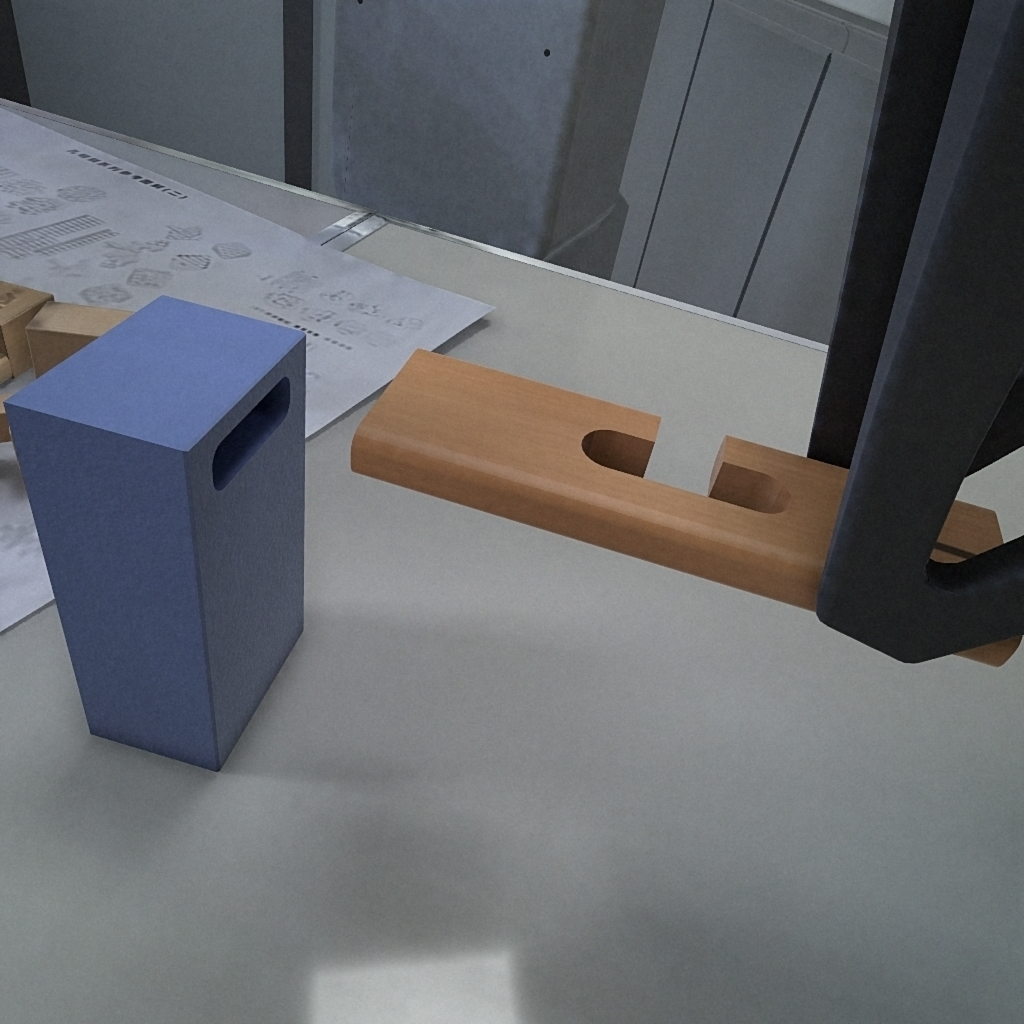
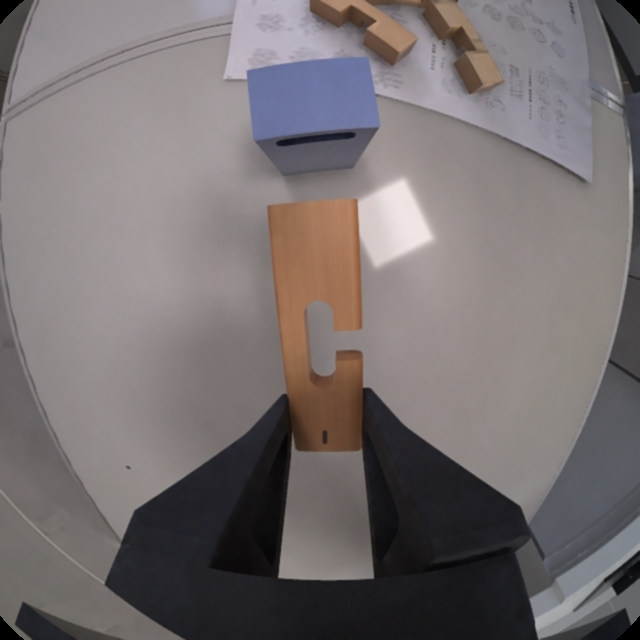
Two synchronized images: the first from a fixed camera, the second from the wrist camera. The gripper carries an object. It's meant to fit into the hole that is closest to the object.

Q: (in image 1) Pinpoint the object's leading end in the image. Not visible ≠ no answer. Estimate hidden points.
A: (388, 407)
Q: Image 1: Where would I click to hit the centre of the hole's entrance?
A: (254, 430)
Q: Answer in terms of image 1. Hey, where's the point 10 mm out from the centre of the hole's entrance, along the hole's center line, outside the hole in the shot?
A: (309, 445)
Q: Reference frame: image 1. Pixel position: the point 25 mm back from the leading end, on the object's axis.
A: (542, 452)
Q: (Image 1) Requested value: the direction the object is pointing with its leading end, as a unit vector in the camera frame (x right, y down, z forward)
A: [-0.95, -0.29, 0.11]
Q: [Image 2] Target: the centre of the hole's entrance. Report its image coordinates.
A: (315, 138)
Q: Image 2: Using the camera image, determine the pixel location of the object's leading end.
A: (312, 202)
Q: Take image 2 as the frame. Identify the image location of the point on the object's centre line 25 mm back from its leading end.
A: (317, 280)
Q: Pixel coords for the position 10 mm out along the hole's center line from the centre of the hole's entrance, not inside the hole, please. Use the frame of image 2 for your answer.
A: (319, 164)
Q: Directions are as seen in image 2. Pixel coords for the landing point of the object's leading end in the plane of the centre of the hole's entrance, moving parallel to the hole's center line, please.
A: (302, 128)
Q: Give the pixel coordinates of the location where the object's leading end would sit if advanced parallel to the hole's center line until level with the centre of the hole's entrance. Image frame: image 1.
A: (239, 367)
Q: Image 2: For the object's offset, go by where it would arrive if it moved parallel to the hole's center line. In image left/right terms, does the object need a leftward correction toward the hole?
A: No
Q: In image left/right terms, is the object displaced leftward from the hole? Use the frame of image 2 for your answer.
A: Yes
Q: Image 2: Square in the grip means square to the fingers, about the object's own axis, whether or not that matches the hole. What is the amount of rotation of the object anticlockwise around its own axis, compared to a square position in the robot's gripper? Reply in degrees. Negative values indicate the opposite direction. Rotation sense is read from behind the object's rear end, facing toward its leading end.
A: 3
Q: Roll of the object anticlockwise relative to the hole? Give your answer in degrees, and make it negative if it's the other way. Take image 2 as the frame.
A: 5
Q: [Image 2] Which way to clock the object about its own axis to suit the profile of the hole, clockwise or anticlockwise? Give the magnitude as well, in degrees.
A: 5° clockwise
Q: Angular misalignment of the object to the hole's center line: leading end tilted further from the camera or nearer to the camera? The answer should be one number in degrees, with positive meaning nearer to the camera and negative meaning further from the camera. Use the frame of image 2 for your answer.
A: 0
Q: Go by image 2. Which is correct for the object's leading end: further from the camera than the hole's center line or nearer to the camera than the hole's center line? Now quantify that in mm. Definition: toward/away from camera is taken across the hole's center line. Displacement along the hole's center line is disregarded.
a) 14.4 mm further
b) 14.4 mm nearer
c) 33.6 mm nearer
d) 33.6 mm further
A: b
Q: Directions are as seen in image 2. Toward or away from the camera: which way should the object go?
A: Away from the camera
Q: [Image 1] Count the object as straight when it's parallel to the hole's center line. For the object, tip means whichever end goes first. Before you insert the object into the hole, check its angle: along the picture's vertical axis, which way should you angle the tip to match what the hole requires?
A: Down
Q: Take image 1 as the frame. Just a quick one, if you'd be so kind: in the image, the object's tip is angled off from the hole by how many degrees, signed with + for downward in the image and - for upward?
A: -2°
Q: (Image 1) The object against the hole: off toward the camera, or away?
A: toward the camera
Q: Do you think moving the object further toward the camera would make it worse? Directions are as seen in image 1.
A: Yes
